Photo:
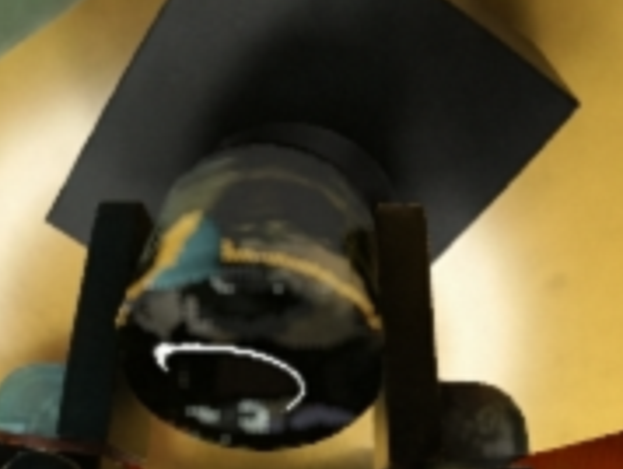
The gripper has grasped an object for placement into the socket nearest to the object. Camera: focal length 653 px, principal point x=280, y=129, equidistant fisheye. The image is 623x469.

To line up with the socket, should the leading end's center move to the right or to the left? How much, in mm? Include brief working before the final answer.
Leading end at x=267, y=233, socket at x=291, y=219
Gap along the axis ≈ 4.8 mm
Pushed straight in, it lands at x=270, y=218
Its miss has a component of 20.7 px to the left
Scale that way ≈ 5.58 px/mm
Offset = 20.7 / 5.58 = 3.7 mm
Answer: right, 3.7 mm
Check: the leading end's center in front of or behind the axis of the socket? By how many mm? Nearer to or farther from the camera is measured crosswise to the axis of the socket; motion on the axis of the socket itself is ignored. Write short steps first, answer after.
Leading end at x=267, y=233, socket at x=291, y=219
Gap along the axis ≈ 4.8 mm
Pushed straight in, it lands at x=270, y=218
Its miss has a component of 3.0 px away from the viewer
Scale that way ≈ 4.62 px/mm
Offset = 3.0 / 4.62 = 0.6 mm
Answer: behind, 0.6 mm
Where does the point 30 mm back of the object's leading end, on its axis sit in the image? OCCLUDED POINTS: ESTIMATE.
x=253, y=357
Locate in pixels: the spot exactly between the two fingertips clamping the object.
x=264, y=227
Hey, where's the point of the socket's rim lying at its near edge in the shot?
x=312, y=124
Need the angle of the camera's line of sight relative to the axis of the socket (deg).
34°
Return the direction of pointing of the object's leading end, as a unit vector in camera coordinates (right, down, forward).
[0.05, -0.44, 0.90]
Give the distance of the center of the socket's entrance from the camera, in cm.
11.7 cm
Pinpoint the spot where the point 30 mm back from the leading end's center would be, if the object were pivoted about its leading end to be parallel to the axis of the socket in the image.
x=238, y=355
